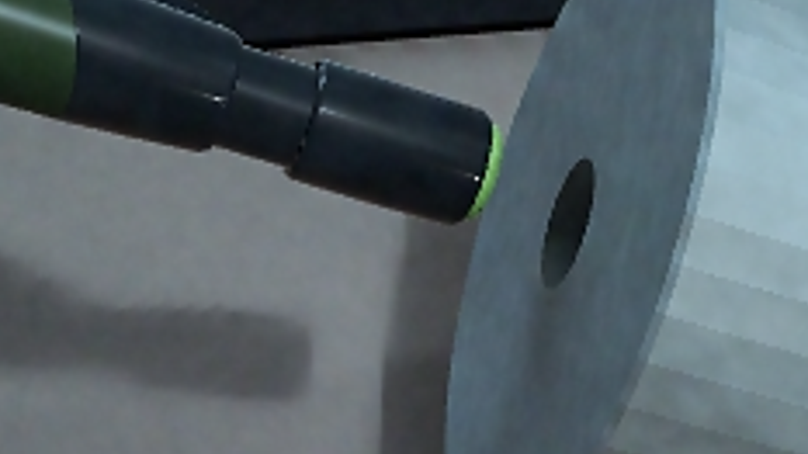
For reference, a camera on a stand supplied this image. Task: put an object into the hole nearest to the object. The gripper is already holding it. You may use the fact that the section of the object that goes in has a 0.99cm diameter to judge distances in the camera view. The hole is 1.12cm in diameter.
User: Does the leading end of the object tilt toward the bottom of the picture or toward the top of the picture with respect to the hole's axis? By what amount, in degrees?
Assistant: 0°

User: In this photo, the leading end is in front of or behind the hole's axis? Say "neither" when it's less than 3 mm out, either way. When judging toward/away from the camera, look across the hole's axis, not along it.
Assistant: neither

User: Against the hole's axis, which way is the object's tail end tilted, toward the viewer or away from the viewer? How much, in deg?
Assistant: 0°

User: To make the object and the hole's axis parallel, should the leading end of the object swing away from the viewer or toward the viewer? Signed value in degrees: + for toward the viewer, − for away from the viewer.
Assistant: 0

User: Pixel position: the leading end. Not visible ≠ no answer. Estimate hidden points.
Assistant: (490, 175)

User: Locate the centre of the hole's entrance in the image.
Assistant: (567, 223)

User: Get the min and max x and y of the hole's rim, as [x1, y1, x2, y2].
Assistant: [541, 157, 594, 289]

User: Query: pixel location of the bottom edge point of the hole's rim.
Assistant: (547, 289)

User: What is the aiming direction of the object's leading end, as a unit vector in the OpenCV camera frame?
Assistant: [0.90, 0.25, 0.36]

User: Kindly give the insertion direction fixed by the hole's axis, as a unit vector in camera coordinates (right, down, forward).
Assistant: [0.90, 0.25, 0.36]

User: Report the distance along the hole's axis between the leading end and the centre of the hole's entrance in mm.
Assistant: 6.9 mm

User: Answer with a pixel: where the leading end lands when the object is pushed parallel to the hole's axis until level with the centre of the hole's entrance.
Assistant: (569, 199)

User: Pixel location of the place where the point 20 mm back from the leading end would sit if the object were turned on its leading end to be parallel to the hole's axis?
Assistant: (250, 102)

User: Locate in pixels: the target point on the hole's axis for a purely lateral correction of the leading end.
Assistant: (488, 199)

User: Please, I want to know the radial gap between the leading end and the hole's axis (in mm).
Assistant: 2.3 mm
